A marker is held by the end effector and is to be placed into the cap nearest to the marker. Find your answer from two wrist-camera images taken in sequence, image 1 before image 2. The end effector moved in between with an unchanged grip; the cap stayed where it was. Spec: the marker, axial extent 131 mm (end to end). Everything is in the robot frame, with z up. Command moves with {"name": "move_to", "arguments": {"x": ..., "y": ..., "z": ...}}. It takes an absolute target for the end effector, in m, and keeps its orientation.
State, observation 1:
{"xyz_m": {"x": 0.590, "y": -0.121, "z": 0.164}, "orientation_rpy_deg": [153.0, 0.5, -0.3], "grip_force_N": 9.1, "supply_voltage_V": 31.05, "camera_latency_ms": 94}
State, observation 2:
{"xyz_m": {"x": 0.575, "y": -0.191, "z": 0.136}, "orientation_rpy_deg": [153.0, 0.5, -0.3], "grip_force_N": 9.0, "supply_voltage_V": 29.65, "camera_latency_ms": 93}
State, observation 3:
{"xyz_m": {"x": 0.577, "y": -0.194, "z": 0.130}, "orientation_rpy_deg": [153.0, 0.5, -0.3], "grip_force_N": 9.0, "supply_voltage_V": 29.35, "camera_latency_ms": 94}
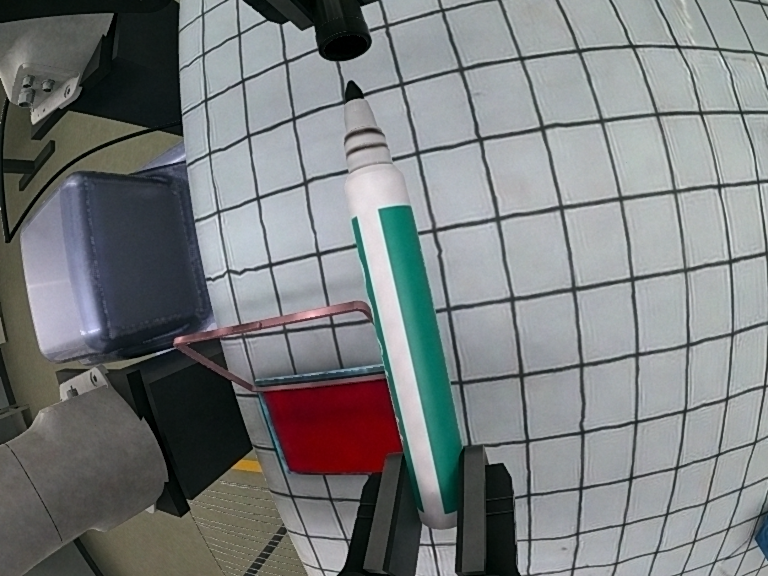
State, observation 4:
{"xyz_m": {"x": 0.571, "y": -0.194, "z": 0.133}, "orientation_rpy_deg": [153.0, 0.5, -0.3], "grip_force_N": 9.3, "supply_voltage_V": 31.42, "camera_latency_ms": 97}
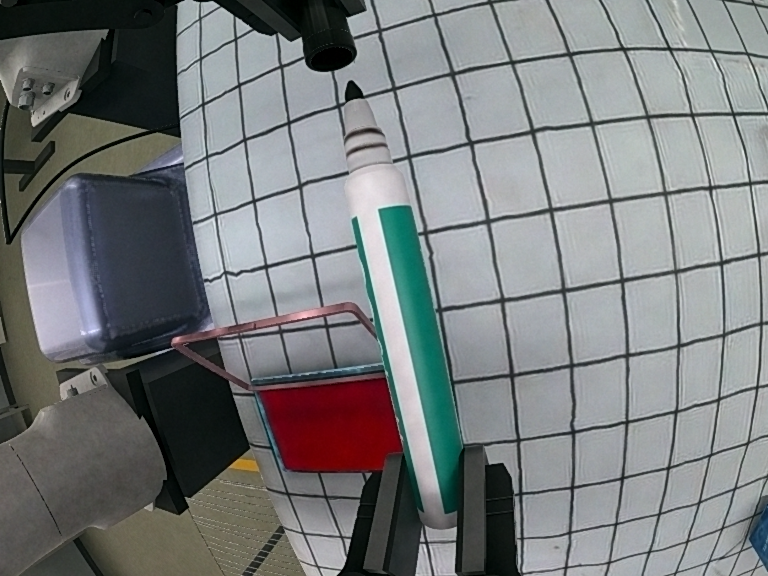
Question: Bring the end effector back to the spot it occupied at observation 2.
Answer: {"name": "move_to", "arguments": {"x": 0.575, "y": -0.191, "z": 0.136}}
